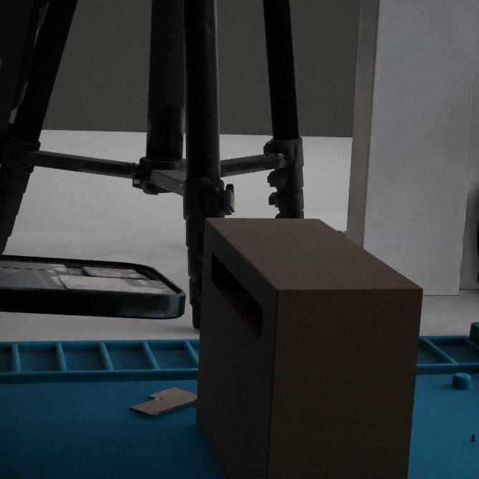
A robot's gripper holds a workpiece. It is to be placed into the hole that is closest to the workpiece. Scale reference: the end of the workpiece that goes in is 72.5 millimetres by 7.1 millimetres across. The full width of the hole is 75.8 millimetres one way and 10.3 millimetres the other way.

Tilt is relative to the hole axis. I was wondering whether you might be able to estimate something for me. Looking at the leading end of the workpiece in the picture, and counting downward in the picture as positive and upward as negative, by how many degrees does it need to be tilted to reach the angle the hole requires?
-3.5°
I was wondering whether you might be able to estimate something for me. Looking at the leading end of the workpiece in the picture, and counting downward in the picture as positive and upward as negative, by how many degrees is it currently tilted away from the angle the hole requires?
+3.5°
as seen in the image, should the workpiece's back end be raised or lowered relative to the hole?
it should be lowered.
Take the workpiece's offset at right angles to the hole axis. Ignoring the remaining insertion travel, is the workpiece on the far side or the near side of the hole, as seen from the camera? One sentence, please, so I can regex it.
It is on the near side.
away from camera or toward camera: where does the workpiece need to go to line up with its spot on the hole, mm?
away from camera, 2.4 mm
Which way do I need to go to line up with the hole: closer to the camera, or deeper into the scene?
Deeper into the scene.
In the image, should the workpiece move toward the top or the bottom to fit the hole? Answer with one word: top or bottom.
bottom
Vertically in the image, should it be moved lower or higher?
Lower
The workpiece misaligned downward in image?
No
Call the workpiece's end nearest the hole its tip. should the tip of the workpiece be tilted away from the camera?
no
